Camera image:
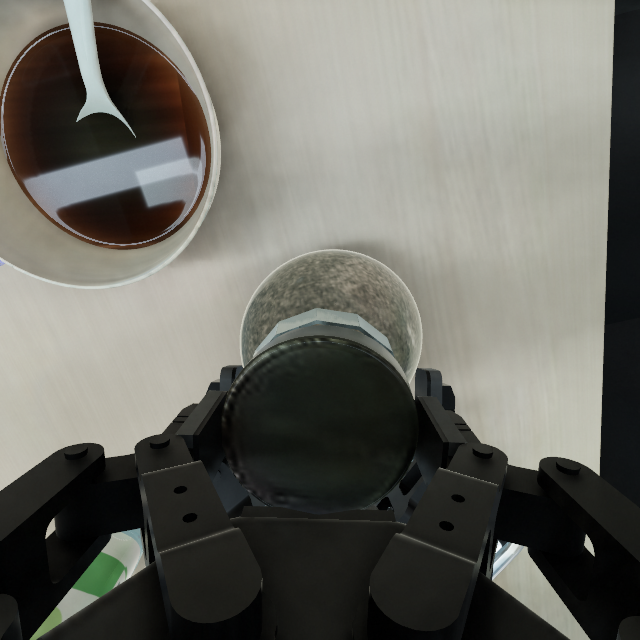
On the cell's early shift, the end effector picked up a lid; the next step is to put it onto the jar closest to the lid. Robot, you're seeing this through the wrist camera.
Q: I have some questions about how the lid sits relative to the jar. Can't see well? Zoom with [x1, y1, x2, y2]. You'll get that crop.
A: [190, 280, 460, 550]
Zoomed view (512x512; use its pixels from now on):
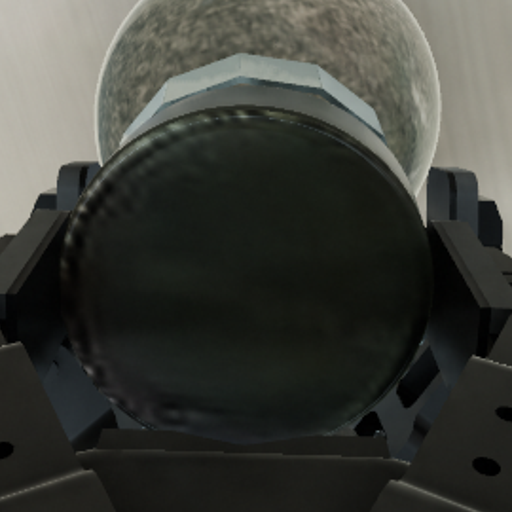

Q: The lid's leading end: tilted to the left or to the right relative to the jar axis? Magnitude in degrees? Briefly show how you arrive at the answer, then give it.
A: Leading end at (252, 250)
10 mm back along its center line: (252, 272)
If it were straight, that would be at (252, 279)
The difference has a component of 0.3 px to the left
At about 5.36 px/mm, that's 0.3 / 5.36 = 0.1 mm
Its rear end leans asin(0.1 / 10) = 1° that way, so its leading end points to the right
Answer: right, 1 deg

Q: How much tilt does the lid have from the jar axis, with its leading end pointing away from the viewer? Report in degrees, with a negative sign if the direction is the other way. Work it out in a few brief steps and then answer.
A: If it were straight, the lid would be seen about 32° from end-on
It's seen about 24° from end-on
Its rear end leans 32 - 24 = 8° toward the viewer, so its leading end points away from the viewer
Answer: 8

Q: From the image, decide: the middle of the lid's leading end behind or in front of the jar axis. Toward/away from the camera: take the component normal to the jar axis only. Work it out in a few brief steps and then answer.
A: Leading end at (252, 250), jar at (255, 219)
Gap along the axis ≈ 4.8 mm
Pushed straight on, it lands at (252, 237)
Its miss has a component of 18.2 px away from the viewer
Scale that way ≈ 4.3 px/mm
Offset = 18.2 / 4.3 = 4.2 mm
Answer: behind

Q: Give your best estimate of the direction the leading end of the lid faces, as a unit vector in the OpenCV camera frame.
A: [0.01, -0.20, 0.98]

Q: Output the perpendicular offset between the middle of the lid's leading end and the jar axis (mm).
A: 4.3 mm
